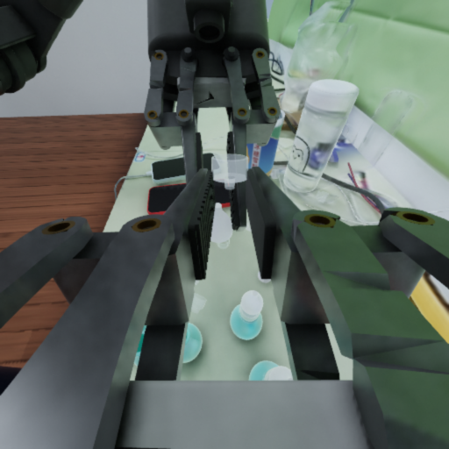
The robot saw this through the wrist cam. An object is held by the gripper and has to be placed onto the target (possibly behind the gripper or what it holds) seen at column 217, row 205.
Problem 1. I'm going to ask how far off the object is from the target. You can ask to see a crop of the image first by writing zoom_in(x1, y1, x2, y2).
zoom_in(200, 120, 300, 220)
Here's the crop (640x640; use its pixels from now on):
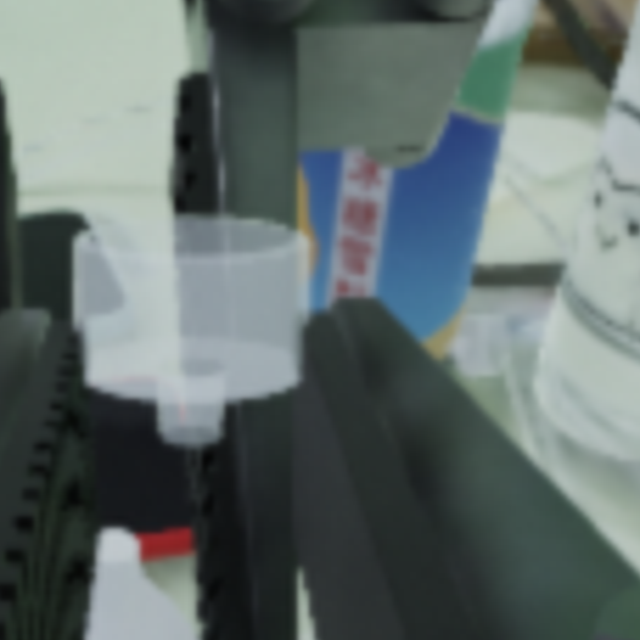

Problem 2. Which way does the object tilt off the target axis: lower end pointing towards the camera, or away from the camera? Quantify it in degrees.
Towards, 21 degrees

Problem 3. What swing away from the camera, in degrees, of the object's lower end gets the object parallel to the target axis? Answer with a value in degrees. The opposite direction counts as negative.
21

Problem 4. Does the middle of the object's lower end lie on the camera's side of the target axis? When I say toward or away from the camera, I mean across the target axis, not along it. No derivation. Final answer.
No

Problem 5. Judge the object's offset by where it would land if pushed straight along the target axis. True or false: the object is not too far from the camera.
False
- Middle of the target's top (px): (114, 545)
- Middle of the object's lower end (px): (190, 436)
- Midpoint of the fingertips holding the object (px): (193, 434)
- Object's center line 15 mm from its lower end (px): (192, 260)
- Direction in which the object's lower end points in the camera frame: [0.00, 0.87, 0.49]
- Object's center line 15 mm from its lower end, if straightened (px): (194, 287)
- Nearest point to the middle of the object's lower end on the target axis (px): (110, 446)
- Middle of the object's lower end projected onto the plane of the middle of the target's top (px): (188, 535)
